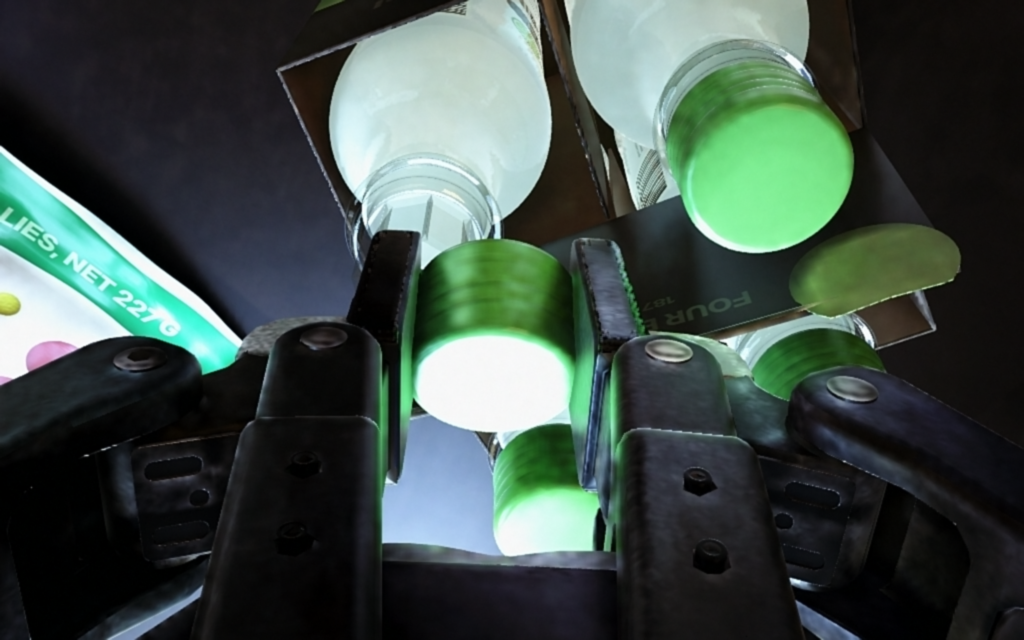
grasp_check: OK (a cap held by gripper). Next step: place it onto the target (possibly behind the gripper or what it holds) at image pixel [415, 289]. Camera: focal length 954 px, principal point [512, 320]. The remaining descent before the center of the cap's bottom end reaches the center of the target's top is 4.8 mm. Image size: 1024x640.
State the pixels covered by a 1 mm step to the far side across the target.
5.4

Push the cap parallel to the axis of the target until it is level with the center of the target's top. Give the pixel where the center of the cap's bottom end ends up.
[495, 279]

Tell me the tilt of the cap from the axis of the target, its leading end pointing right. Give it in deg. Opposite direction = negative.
-1

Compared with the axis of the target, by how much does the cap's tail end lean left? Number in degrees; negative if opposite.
-1

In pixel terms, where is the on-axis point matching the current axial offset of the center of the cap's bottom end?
[412, 305]

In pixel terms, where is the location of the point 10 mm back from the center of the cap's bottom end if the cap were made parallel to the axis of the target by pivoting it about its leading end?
[494, 330]

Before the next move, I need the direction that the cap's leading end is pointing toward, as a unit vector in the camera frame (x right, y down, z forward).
[0.01, -0.75, 0.66]

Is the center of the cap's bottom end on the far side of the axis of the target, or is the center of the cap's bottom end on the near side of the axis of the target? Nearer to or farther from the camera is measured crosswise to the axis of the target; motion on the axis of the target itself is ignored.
near side

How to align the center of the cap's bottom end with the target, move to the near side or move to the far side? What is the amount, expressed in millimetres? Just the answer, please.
3 mm to the far side

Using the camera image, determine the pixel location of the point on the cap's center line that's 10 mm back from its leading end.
[494, 344]

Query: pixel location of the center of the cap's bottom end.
[495, 294]

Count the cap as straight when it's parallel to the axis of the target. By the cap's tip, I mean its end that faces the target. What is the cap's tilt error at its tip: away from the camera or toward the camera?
The tip is off by 16° toward the camera.

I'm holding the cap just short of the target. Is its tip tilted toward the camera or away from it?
Toward the camera.
